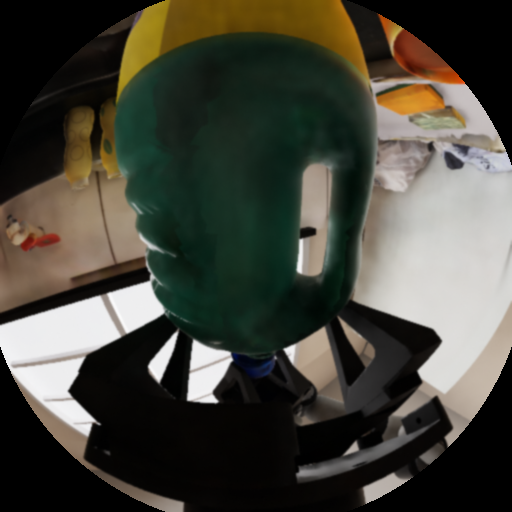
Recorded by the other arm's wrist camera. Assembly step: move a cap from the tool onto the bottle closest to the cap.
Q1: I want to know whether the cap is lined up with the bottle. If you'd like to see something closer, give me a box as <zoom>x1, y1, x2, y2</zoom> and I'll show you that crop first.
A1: <zoom>210, 290, 310, 390</zoom>
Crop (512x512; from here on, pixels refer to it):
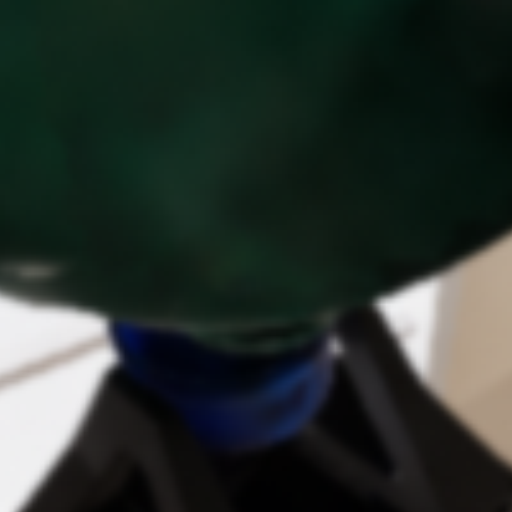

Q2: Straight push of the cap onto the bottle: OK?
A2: No. Swing the cap's tail end 2° left, pivoting on its leading end. Move the cap 5.3 mm right and 5.2 mm to the near side. Then push it straight on.

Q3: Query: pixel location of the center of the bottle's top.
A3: (255, 277)

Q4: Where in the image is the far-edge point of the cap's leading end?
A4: (213, 217)

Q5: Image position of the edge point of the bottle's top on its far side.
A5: (247, 209)

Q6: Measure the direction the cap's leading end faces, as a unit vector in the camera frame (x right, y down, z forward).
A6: [-0.10, -0.92, -0.37]

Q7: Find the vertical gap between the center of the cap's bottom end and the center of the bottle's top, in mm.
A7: 10.0

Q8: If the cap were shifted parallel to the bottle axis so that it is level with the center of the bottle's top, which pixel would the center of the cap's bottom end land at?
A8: (214, 254)
